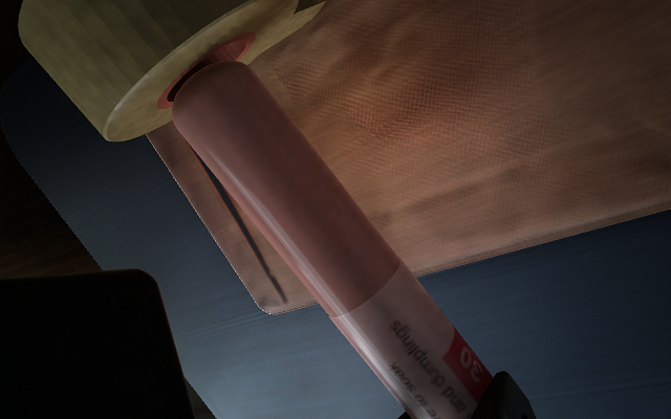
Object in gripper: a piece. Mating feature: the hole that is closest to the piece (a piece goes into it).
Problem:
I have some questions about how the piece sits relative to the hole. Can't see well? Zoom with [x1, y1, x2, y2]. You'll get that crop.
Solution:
[70, 0, 480, 410]
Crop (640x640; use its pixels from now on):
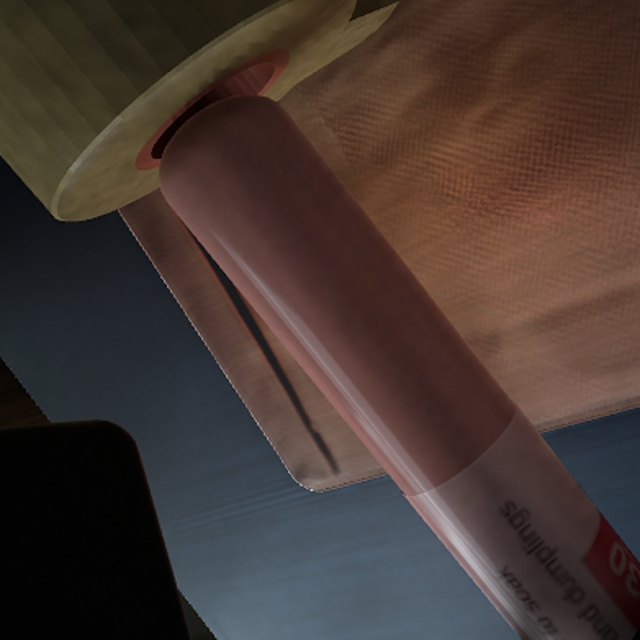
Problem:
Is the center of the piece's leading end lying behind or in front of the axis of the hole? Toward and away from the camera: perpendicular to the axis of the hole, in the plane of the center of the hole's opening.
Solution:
in front
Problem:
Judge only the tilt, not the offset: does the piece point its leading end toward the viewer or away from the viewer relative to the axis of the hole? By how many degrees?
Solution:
away, 5 degrees
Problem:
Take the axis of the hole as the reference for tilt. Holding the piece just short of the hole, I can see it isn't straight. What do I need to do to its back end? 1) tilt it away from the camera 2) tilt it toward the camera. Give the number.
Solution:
1
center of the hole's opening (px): (214, 111)
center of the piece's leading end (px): (199, 120)
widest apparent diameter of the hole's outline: 154 px
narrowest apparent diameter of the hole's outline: 35 px
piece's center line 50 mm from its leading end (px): (360, 323)
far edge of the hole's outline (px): (223, 124)
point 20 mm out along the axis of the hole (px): (277, 191)
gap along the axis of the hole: 1.2 mm
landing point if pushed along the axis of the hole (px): (195, 115)
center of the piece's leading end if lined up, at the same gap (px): (218, 116)
